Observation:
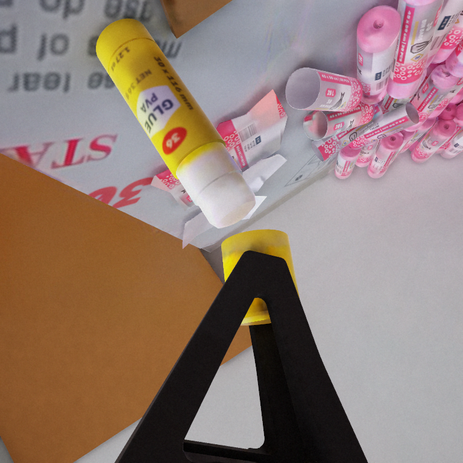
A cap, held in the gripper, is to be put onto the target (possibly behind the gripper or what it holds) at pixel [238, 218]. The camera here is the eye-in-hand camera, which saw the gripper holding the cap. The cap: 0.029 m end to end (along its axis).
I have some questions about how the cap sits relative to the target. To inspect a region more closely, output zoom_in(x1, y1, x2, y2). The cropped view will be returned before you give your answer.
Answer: zoom_in(210, 190, 370, 350)
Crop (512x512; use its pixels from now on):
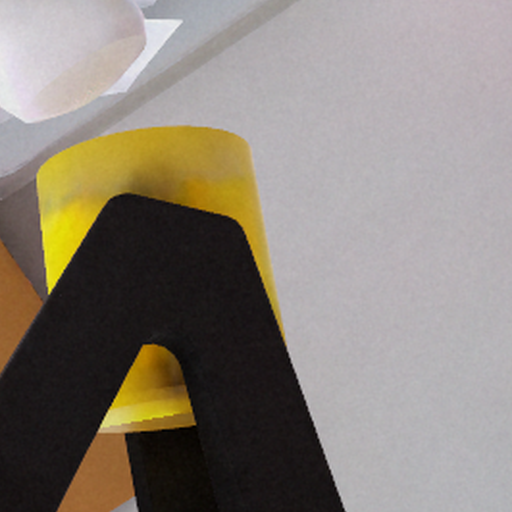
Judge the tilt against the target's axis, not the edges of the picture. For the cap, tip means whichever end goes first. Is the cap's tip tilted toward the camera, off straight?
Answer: No.
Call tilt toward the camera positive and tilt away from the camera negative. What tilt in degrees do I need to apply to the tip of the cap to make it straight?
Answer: +12.4°
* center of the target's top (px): [92, 89]
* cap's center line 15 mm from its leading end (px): [161, 290]
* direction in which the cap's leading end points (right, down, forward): [-0.11, -0.92, 0.37]
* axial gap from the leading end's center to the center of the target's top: 11.5 mm
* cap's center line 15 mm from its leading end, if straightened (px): [214, 273]
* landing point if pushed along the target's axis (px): [91, 90]
